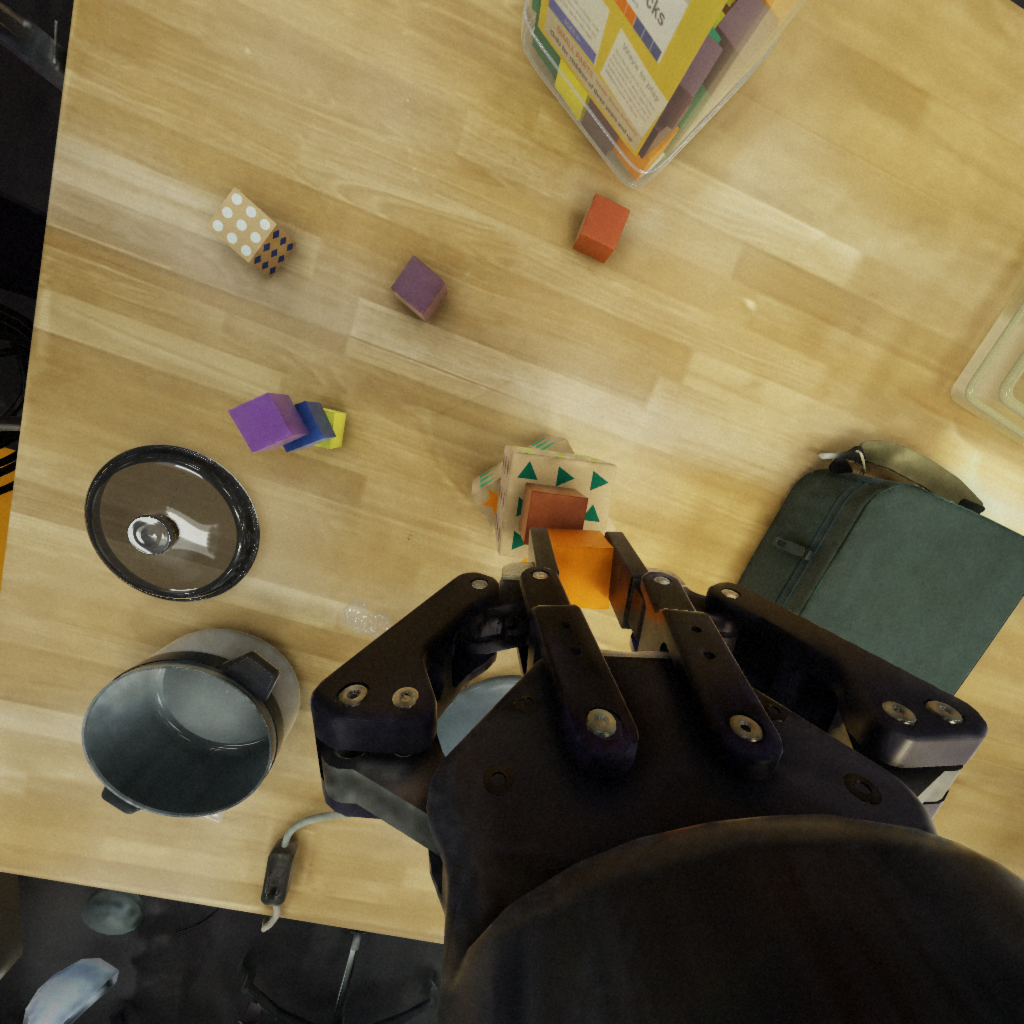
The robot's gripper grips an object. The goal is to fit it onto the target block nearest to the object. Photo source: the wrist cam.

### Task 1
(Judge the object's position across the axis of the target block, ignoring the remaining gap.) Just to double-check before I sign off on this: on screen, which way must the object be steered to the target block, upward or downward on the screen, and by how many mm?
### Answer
Upward, 15.3 mm
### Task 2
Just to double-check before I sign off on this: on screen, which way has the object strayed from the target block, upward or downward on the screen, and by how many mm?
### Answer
Downward, 15.3 mm
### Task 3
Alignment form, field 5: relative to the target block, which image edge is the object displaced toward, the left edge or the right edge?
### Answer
Right edge
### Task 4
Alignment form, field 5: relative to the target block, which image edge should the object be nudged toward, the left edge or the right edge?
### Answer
Left edge
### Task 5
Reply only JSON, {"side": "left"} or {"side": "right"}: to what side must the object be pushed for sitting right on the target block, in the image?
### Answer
{"side": "left"}
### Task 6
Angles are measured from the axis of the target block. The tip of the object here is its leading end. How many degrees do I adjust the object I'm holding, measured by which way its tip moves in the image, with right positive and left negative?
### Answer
-3°
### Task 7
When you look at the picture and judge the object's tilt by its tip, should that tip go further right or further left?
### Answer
The tip should go further left.
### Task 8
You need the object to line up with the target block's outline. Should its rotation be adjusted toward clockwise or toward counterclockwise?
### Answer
It should be adjusted toward clockwise.
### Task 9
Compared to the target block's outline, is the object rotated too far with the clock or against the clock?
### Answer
against
